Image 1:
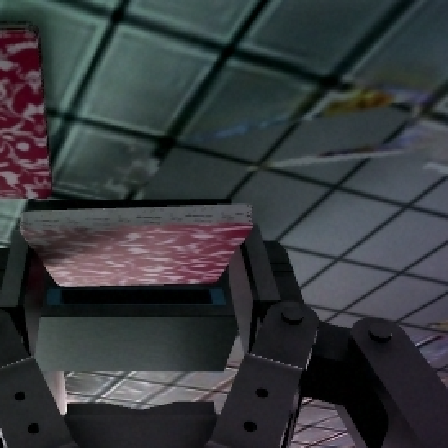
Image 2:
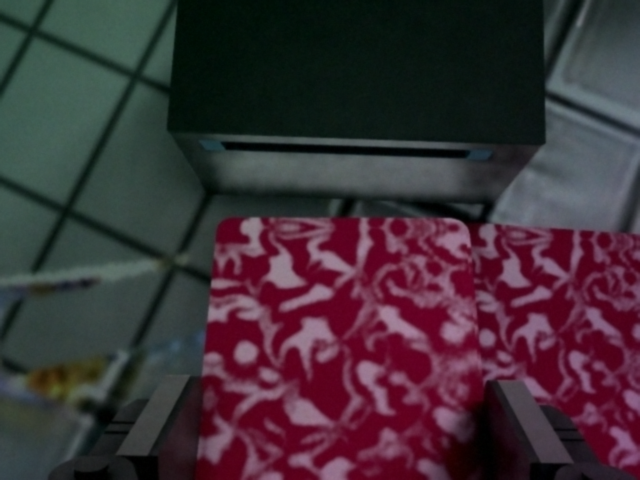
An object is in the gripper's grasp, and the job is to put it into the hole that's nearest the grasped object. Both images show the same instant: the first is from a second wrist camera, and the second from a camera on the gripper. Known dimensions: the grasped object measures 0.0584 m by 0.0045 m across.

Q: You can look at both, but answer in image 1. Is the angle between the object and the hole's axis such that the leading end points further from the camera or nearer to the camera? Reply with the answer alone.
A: further

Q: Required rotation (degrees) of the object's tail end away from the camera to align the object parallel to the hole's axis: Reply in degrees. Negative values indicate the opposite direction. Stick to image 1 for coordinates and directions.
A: 19.1

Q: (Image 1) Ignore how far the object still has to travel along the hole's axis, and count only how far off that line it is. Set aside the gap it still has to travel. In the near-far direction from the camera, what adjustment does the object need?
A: Move it farther from the camera.

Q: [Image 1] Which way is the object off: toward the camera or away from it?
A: Toward the camera, 2.2 mm.

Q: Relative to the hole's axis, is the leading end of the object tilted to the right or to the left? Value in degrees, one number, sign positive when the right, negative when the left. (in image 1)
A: 0.5

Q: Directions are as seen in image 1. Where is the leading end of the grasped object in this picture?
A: (135, 278)

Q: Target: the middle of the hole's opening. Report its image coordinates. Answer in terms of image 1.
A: (135, 296)

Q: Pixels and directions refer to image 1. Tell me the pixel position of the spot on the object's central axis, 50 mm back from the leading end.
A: (135, 250)

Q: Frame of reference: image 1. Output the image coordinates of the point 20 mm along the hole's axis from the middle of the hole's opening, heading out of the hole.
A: (136, 271)

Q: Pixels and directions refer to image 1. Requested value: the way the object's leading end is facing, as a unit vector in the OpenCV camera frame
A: [0.07, 0.19, 0.98]

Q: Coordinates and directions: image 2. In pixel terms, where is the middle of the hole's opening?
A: (345, 150)

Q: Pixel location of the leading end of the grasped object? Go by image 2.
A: (343, 222)

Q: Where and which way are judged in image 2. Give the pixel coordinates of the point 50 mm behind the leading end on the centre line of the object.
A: (341, 432)

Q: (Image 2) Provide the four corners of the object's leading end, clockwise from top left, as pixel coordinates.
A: (222, 216), (462, 217), (459, 228), (224, 226)

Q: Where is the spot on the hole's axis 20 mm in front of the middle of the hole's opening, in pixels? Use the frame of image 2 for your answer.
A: (342, 230)

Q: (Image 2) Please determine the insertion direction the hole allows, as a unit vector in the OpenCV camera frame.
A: [0.04, -0.98, 0.20]

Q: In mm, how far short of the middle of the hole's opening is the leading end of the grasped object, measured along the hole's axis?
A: 18.5 mm

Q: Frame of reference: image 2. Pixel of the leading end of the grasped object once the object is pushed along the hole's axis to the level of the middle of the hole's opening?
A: (345, 147)

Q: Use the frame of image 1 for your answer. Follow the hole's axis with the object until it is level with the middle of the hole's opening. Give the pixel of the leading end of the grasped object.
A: (135, 301)

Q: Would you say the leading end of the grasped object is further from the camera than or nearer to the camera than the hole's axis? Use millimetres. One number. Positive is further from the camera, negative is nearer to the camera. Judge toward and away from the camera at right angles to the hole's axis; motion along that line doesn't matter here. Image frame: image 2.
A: -2.1

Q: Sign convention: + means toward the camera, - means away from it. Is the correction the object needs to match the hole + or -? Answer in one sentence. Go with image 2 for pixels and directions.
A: The correction is -.
